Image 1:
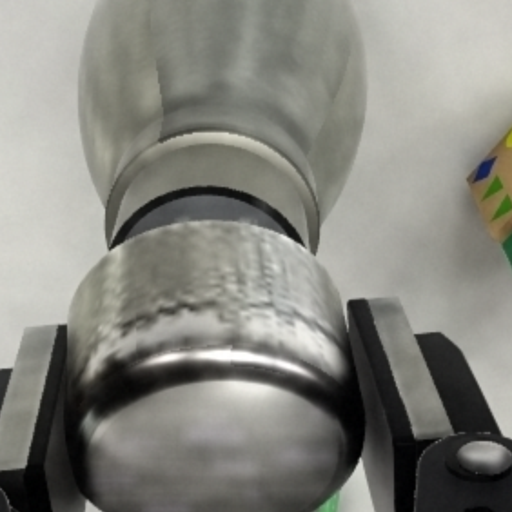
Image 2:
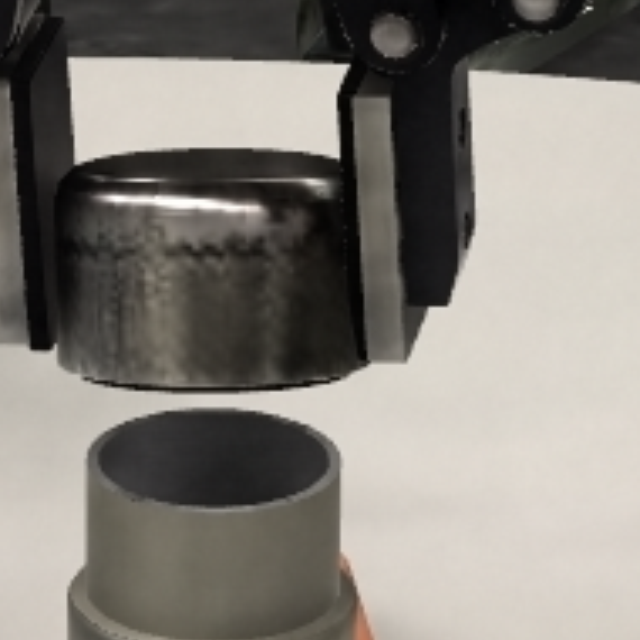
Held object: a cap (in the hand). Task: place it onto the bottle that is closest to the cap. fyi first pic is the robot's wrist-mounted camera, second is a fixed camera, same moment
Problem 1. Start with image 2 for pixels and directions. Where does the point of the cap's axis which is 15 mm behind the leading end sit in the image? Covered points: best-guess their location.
(213, 253)
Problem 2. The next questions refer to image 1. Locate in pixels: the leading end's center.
(205, 320)
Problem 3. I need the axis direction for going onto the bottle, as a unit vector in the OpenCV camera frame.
[0.02, -0.47, 0.88]
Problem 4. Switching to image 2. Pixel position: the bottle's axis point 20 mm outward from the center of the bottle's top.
(214, 311)
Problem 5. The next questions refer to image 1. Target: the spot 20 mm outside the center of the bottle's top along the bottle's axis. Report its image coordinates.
(203, 350)
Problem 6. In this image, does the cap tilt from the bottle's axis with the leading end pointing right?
No
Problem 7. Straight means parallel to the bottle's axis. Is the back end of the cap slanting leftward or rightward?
It slants rightward.
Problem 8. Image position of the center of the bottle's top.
(208, 282)
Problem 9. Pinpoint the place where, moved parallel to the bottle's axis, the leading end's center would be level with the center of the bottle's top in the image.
(207, 282)
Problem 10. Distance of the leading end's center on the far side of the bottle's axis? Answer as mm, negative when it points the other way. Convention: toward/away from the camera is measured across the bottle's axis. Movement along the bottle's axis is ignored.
0.0
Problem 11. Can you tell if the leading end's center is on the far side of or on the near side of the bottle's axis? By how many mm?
0.0 mm
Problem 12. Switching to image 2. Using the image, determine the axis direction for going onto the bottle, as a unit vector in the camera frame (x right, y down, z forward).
[-0.01, 0.92, 0.38]
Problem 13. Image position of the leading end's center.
(214, 372)
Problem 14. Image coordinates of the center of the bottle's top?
(213, 458)
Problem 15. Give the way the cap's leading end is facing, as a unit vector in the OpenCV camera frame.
[0.01, 0.99, 0.13]
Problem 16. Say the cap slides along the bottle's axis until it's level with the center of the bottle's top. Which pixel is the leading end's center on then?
(214, 458)
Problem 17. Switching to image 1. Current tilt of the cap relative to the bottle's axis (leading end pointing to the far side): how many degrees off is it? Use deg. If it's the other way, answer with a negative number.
-14
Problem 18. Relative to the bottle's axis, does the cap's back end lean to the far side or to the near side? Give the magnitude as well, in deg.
14° to the far side
